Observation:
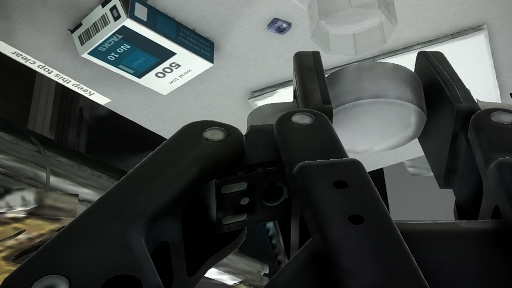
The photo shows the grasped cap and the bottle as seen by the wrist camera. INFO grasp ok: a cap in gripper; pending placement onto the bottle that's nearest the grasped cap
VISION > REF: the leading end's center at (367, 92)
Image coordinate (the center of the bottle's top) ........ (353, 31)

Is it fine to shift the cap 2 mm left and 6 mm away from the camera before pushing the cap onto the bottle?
No. That move goes the wrong way. Swing the cap's back end 2° away from the camera, pivoting on its leading end. Shift the cap 2 mm left and 6 mm towards the camera. Then slide it straight on.
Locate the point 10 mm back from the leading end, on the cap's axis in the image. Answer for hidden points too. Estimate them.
(370, 123)
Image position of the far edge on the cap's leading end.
(370, 119)
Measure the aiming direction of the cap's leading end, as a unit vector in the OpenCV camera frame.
[0.00, -0.87, 0.49]
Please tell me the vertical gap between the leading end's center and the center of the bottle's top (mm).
17
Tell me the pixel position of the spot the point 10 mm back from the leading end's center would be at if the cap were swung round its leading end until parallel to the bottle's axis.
(371, 123)
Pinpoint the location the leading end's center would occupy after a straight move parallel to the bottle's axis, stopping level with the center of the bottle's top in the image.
(360, 43)
